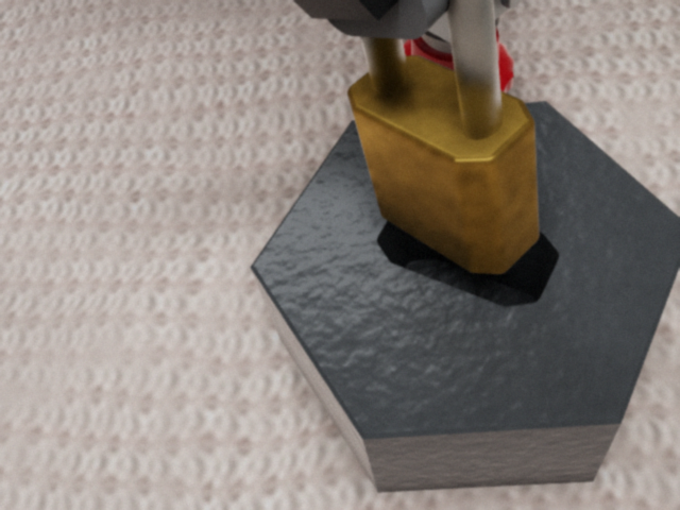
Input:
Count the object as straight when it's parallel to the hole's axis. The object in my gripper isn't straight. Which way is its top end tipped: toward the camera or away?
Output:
Away from the camera.
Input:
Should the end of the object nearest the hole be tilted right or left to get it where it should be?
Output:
left
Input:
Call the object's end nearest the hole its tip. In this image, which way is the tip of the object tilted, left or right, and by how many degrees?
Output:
Right, 6 degrees
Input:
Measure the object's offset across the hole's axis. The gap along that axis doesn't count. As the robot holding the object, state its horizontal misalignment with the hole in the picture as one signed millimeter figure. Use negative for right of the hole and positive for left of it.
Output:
+2 mm
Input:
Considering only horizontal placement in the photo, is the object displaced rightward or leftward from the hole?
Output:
It's displaced leftward.
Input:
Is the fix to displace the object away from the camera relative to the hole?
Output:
No
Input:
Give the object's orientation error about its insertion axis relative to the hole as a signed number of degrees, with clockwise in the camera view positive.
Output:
17°
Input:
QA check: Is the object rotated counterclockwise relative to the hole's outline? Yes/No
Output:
No
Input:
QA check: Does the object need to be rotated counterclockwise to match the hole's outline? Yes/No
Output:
Yes
